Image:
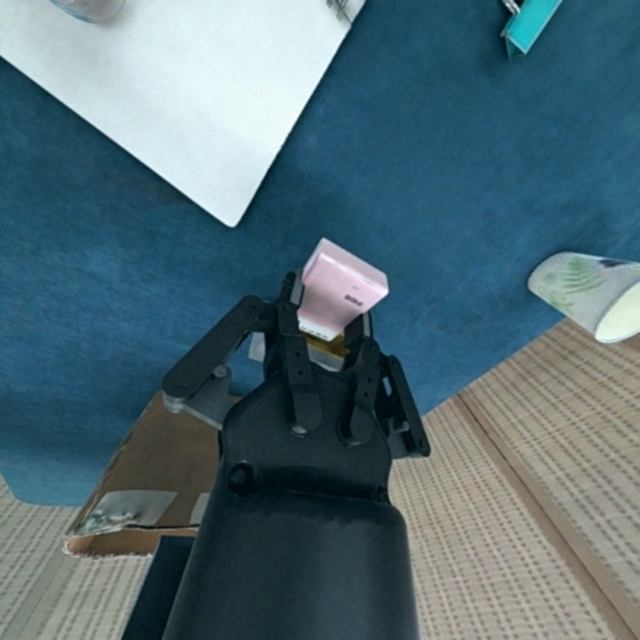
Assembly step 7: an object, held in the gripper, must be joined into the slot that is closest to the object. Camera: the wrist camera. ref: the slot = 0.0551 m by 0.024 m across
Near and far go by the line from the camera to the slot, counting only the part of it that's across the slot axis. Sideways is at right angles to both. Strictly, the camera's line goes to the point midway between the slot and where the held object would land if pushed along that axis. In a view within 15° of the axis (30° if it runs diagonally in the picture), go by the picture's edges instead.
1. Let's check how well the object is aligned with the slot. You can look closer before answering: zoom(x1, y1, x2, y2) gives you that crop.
zoom(220, 220, 400, 400)
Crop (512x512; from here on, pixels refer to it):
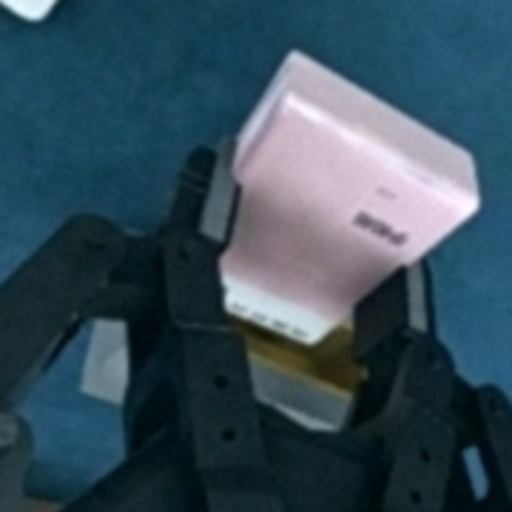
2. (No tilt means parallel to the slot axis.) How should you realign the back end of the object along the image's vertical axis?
Tilt it down
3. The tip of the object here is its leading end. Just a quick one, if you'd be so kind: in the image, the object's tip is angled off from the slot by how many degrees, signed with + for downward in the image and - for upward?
+6°
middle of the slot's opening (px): [300, 338]
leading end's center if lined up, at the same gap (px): [306, 334]
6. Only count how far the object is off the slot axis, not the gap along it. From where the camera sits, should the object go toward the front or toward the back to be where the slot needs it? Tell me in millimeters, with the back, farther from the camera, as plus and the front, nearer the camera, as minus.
+10.9 mm
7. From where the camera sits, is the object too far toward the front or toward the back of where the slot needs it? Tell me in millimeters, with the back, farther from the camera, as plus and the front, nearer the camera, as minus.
-10.9 mm
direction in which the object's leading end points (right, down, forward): [-0.49, 0.52, 0.70]
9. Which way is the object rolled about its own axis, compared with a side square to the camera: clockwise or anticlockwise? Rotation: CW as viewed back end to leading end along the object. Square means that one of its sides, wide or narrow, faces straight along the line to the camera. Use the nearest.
anticlockwise
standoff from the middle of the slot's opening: 3.5 mm
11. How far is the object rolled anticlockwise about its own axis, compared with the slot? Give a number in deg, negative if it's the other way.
-2
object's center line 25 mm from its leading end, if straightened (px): [289, 255]
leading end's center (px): [244, 293]
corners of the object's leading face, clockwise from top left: [177, 237], [315, 298], [311, 348], [162, 287]
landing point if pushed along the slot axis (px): [239, 298]
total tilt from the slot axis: 6°
